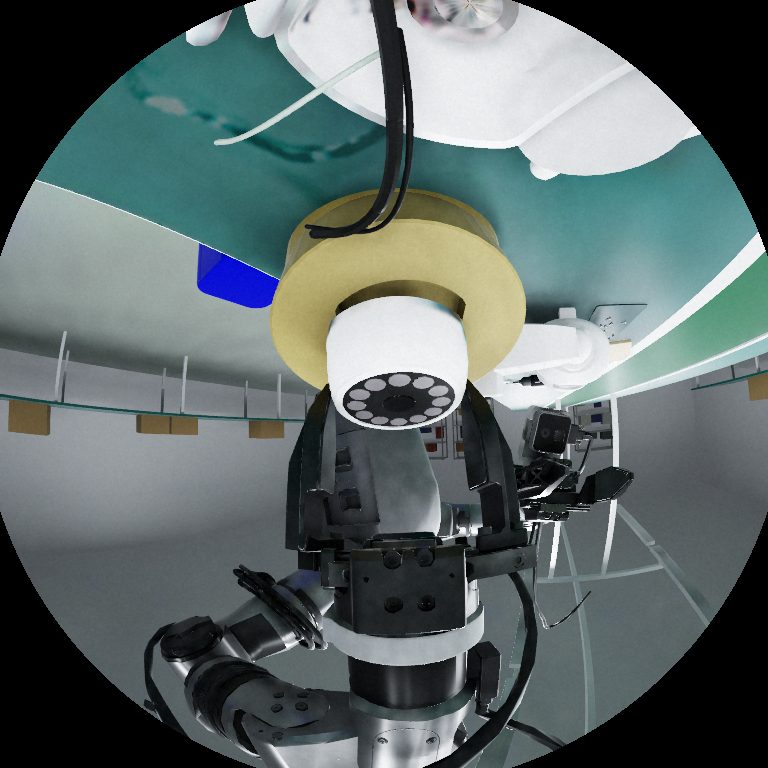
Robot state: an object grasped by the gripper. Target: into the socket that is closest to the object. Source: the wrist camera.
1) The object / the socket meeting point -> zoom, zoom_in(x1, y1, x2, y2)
zoom_in(270, 210, 550, 490)
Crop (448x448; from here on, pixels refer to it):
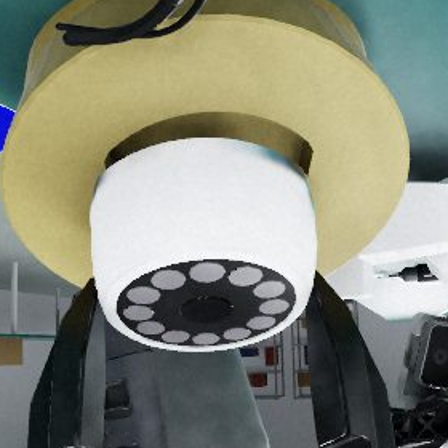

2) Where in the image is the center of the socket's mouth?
(209, 211)

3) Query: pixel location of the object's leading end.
(201, 232)

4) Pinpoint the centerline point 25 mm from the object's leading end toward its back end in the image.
(205, 298)

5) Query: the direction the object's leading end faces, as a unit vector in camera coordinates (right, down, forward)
[-0.03, -0.84, 0.54]

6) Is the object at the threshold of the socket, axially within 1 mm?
no

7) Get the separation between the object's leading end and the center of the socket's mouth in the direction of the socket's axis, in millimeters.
8.3 mm

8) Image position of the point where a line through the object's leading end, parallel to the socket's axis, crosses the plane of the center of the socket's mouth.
(199, 213)

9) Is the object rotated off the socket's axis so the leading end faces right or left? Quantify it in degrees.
right, 1°

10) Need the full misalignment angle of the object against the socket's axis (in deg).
1°
